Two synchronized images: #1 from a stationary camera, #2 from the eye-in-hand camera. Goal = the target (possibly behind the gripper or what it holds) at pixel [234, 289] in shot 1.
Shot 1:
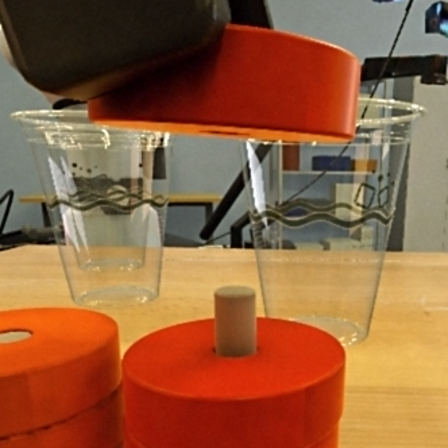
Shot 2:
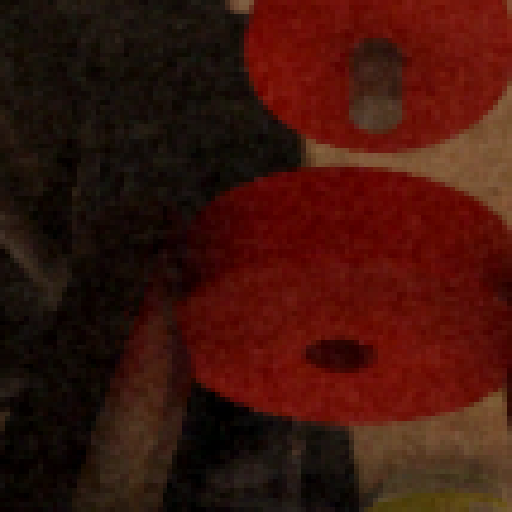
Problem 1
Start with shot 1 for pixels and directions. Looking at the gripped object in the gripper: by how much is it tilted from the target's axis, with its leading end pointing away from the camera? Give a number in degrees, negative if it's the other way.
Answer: 1

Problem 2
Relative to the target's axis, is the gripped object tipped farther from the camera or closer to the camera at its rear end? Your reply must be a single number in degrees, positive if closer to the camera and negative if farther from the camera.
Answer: 1

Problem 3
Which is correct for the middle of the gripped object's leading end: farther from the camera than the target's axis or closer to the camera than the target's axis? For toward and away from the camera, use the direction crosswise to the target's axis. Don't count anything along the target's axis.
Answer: Closer

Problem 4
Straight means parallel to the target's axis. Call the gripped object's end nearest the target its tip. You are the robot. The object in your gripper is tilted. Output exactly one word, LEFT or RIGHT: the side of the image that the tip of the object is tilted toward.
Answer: LEFT

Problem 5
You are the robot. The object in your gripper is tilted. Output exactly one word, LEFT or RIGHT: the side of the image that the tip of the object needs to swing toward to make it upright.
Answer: RIGHT

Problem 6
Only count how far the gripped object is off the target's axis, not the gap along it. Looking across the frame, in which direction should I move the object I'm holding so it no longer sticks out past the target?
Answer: To the right.

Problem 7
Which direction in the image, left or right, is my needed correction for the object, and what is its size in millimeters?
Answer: Right, 0.7 mm

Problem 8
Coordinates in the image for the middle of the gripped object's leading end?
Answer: (227, 133)

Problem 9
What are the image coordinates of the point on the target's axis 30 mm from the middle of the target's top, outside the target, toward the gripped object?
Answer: (230, 91)

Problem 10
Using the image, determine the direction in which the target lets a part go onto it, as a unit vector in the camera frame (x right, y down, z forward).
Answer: [-0.02, 0.97, 0.25]

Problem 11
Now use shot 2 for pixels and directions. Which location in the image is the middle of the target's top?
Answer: (376, 115)

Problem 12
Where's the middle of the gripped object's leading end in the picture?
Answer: (350, 272)

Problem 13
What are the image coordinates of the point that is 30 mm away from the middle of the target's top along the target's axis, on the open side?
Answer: (376, 321)

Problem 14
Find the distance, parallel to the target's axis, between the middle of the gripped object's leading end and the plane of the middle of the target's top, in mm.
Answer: 23.9 mm

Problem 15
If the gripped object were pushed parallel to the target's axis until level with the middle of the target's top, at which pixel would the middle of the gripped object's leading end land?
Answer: (354, 115)

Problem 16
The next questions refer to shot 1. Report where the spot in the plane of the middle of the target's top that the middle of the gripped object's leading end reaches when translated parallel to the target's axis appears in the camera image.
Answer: (230, 293)

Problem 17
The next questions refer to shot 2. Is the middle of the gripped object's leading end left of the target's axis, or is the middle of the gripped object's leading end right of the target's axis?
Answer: Left

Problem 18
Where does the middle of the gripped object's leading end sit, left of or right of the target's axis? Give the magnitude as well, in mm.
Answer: 2.7 mm left
